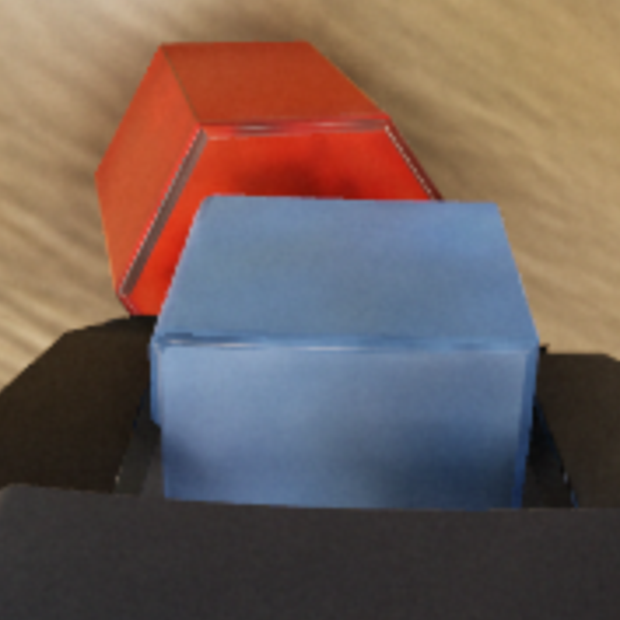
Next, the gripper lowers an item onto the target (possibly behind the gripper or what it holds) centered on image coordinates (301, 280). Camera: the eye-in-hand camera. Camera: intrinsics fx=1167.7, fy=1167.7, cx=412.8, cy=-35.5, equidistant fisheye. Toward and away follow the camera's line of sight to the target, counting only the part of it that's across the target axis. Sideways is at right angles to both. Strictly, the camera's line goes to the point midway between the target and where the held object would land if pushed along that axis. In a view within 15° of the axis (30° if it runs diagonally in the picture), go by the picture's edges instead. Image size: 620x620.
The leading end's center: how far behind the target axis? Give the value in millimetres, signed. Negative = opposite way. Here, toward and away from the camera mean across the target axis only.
-1.5
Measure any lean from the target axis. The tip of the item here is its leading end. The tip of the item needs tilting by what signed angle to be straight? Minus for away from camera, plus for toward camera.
+6°
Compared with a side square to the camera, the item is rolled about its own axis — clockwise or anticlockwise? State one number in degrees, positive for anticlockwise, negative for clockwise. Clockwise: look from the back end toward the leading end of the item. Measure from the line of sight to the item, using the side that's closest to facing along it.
-1
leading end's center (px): (343, 338)
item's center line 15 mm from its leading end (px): (343, 416)
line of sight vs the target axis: 27°
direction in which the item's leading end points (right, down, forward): [-0.05, -0.15, 0.99]
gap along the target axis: 18.3 mm
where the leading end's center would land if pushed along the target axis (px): (302, 266)
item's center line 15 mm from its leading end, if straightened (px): (387, 412)
